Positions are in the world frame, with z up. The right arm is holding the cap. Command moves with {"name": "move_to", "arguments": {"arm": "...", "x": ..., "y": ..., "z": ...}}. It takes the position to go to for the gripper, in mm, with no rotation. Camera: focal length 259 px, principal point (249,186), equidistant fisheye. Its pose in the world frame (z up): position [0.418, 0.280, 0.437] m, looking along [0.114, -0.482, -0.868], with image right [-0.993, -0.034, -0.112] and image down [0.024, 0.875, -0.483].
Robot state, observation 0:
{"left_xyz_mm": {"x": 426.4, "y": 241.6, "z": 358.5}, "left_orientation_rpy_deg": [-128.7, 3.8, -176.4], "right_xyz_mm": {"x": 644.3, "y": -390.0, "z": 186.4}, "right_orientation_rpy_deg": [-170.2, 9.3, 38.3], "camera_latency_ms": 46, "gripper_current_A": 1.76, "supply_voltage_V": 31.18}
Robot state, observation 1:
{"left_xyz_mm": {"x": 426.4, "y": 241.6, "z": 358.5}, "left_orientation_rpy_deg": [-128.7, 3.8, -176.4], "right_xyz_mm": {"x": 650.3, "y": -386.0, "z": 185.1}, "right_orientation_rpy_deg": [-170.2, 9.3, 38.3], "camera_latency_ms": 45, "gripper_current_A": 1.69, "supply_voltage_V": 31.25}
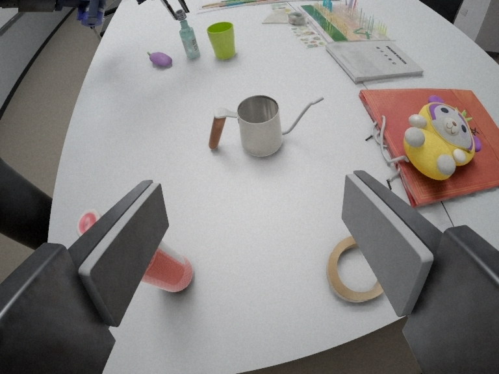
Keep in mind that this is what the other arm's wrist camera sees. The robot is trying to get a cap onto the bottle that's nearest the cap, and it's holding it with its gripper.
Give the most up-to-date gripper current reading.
1.69 A
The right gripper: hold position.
{"name": "move_to", "arguments": {"arm": "right", "x": 650.3, "y": -386.0, "z": 185.1}}
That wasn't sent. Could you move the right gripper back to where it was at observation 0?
{"name": "move_to", "arguments": {"arm": "right", "x": 644.3, "y": -390.0, "z": 186.4}}
